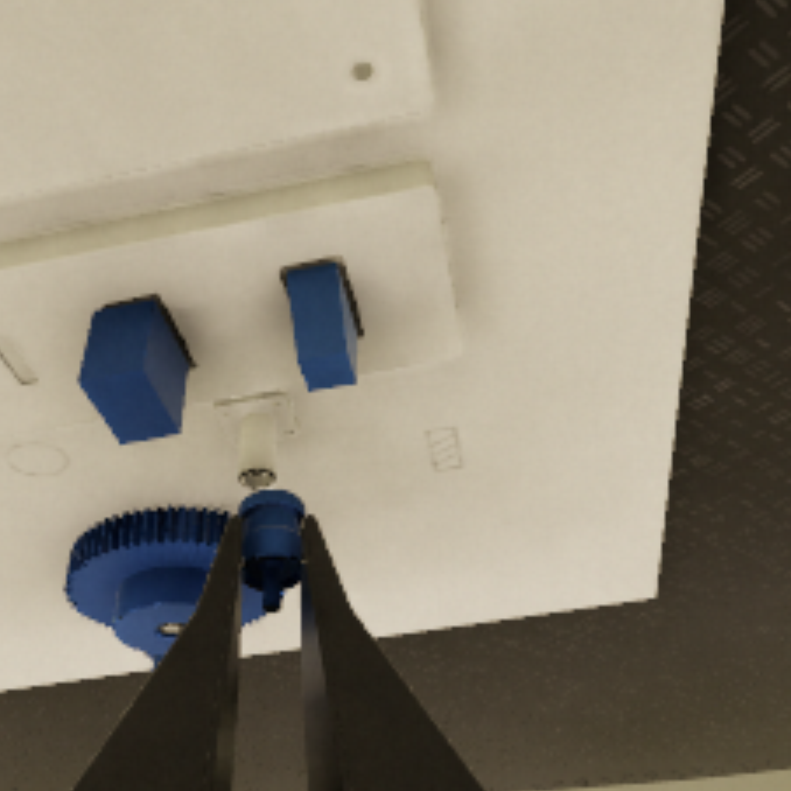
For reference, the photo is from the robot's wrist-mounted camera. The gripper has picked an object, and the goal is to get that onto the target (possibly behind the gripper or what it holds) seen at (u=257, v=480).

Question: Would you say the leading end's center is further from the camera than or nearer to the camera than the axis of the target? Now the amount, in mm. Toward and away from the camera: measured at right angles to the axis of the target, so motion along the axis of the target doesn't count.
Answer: nearer, 2.4 mm
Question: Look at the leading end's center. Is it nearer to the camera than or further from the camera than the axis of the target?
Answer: nearer
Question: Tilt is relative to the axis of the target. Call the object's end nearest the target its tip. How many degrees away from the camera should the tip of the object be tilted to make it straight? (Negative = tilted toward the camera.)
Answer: -7°
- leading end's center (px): (272, 508)
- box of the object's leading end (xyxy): [238, 487, 306, 529]
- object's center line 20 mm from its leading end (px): (271, 598)
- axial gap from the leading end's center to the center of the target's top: 8.2 mm
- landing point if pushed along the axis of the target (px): (271, 474)
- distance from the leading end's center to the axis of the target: 4.0 mm
